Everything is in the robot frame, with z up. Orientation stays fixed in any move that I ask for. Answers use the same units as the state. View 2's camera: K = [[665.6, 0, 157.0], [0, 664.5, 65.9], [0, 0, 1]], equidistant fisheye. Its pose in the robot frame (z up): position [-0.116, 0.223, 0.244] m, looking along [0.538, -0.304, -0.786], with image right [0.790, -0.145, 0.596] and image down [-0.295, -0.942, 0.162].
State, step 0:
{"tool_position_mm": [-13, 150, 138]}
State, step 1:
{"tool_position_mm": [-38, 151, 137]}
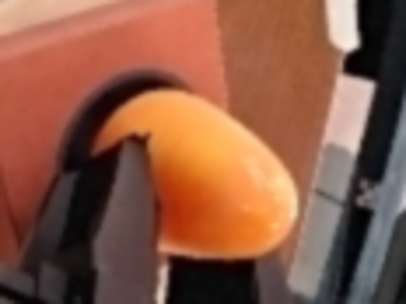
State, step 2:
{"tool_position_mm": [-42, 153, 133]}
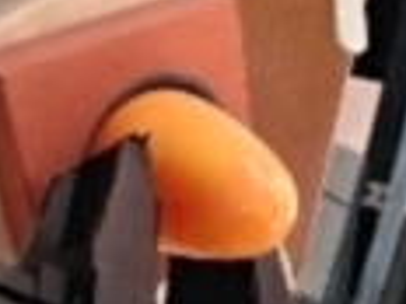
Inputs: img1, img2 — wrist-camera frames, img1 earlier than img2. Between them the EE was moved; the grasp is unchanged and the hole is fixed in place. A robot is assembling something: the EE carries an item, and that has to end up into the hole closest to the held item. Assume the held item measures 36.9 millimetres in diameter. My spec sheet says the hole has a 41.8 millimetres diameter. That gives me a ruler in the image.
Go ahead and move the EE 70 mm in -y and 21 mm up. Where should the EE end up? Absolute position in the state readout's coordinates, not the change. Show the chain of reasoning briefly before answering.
Now at [-42, 153, 133]
Move by [0, -70, 21]
x: -42 + 0 = -42
y: 153 - 70 = 83
z: 133 + 21 = 154
Answer: [-42, 83, 154]
